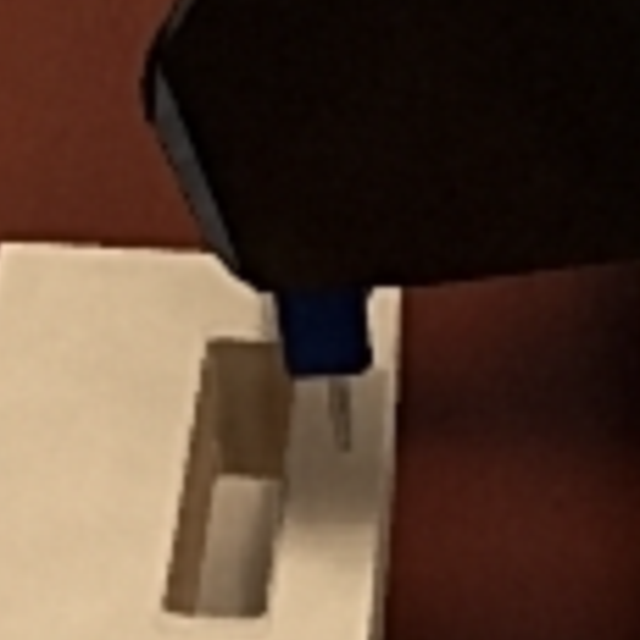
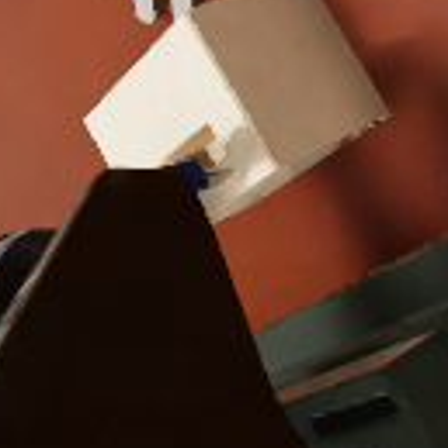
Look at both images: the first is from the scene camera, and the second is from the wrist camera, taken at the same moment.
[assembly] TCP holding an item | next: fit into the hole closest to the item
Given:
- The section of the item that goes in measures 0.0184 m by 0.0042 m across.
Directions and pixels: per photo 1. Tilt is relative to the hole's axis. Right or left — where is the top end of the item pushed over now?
It is pushed over to the left.

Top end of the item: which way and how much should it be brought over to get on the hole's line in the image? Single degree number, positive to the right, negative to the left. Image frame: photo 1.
6°

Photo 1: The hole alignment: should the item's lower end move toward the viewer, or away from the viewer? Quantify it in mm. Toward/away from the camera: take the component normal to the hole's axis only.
5 mm toward

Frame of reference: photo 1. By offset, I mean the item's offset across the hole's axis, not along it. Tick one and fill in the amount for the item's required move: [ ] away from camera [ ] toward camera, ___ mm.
Toward camera, 5 mm
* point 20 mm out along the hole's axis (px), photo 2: [68, 218]
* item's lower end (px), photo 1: [344, 375]
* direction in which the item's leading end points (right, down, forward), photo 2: [0.78, -0.21, 0.59]
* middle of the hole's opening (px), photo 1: [234, 470]
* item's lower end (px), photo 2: [209, 191]
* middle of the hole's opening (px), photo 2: [184, 165]
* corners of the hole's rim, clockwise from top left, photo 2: [145, 174], [207, 121], [227, 155], [162, 204]
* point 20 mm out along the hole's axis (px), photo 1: [218, 177]
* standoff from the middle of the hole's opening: 2 mm

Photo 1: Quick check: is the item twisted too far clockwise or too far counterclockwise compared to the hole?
counterclockwise

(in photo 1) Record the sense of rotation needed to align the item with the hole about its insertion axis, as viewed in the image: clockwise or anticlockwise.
clockwise

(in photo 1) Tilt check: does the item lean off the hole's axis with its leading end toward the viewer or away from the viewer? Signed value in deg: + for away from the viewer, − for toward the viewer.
-7

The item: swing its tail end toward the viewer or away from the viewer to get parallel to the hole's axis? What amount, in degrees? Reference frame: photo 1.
7° toward
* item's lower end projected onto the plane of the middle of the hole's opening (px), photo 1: [344, 403]
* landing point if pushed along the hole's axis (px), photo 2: [221, 185]

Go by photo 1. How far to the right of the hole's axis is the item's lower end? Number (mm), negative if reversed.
6

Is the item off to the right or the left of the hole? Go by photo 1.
It's off to the right.

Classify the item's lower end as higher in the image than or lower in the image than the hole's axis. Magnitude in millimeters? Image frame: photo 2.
5 mm lower

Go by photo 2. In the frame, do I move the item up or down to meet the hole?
up
